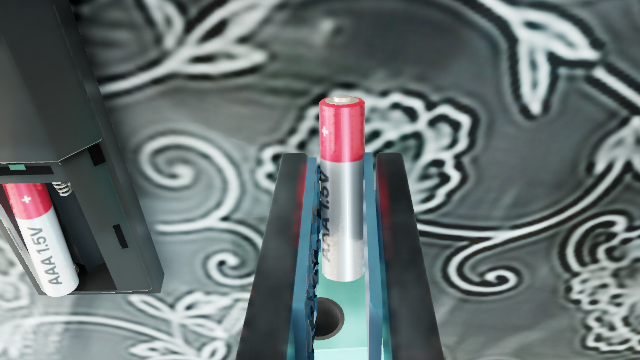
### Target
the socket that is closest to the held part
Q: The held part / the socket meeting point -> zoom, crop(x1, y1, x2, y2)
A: crop(170, 60, 470, 360)
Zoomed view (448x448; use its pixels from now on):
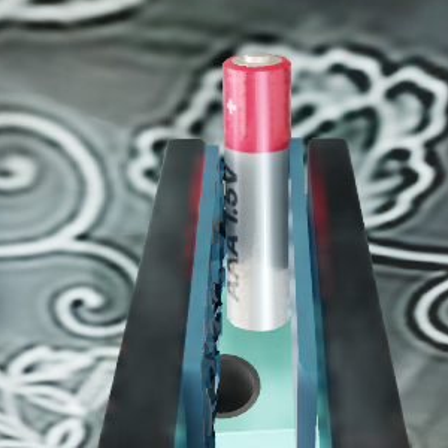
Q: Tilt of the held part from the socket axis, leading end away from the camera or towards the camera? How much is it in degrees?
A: Towards, 25°
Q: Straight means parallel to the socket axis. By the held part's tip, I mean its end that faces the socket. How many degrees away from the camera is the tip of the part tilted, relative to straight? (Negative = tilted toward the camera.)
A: -25°
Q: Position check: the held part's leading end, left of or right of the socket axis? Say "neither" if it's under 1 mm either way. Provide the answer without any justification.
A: Right
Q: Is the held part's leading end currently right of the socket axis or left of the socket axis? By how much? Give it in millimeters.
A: Right, 7 mm
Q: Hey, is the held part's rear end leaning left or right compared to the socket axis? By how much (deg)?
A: Right, 1°
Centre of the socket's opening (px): [222, 385]
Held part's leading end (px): [258, 319]
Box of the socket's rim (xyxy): [191, 359, 254, 413]
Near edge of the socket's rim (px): [223, 413]
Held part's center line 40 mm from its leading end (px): [257, 81]
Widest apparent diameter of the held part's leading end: 63 px
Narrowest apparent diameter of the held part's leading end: 29 px
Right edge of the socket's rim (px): [254, 384]
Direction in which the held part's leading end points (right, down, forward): [0.02, 0.94, 0.34]
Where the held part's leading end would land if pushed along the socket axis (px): [259, 387]
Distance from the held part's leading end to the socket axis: 7 mm
